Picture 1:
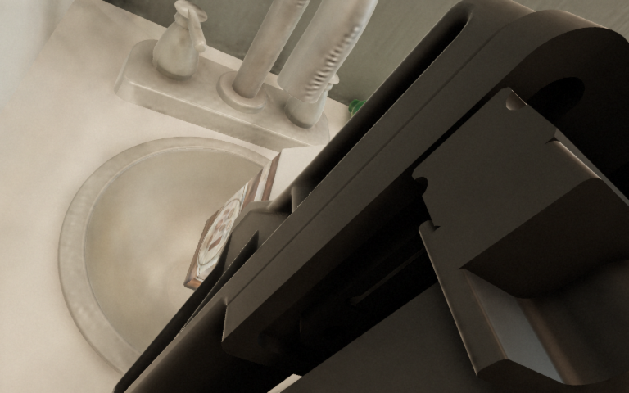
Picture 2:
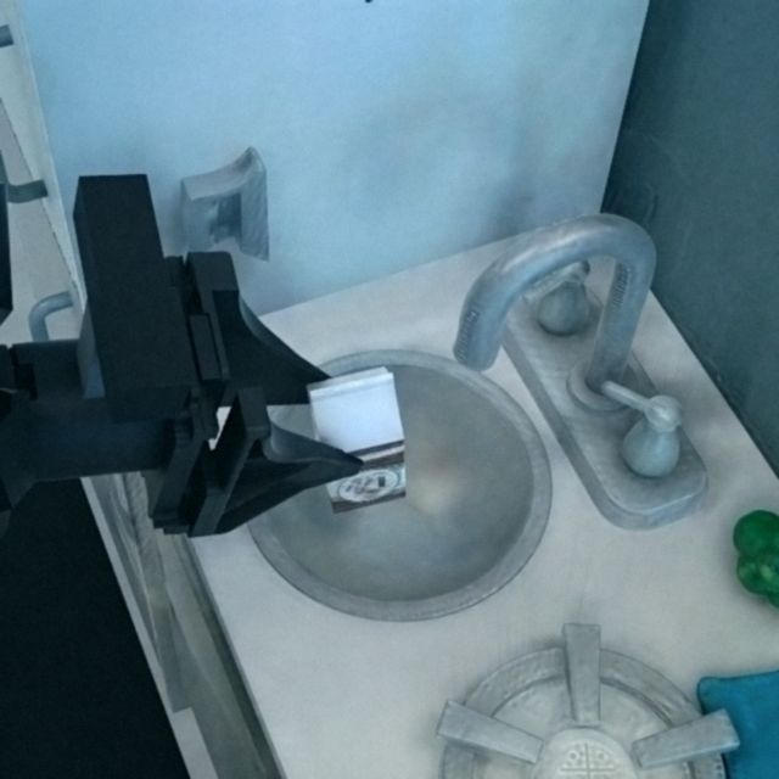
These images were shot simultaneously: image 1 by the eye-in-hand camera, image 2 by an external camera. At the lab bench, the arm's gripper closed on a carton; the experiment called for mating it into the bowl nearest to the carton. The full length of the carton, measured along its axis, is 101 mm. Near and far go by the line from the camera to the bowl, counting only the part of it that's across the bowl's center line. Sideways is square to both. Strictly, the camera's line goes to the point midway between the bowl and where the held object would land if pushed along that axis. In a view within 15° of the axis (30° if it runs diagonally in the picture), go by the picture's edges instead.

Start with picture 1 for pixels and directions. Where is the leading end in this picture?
(230, 264)
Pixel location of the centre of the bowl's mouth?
(230, 244)
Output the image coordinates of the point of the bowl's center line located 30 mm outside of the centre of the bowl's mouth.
(250, 217)
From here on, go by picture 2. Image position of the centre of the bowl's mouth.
(396, 475)
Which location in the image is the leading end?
(361, 471)
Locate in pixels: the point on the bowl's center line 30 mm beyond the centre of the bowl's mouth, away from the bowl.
(399, 444)
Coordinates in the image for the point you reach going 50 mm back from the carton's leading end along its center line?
(356, 430)
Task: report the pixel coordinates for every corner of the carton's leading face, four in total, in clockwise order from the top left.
(316, 445), (388, 429), (406, 496), (332, 514)
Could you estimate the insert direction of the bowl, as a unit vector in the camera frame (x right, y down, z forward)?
[-0.04, 0.56, 0.83]
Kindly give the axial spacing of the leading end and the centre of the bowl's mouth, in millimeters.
12 mm
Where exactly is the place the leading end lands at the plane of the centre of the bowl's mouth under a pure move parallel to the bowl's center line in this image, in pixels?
(360, 482)
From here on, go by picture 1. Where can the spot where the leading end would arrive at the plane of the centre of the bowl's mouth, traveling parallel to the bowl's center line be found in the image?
(222, 273)
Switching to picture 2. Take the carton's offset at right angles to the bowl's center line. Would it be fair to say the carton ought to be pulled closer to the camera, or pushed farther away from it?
pushed
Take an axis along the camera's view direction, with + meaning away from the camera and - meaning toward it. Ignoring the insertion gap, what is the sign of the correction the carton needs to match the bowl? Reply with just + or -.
+
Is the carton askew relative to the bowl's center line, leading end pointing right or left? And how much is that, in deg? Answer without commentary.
right, 3.3°
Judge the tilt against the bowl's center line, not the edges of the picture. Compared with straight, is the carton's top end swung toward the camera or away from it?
The top end is swung toward the camera.
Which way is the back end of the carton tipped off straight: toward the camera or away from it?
The back end is tipped toward the camera.
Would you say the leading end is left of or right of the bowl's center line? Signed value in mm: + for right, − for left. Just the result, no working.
-18
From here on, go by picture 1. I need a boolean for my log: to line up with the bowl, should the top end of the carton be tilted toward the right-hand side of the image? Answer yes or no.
no
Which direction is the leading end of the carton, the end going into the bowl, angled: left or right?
left
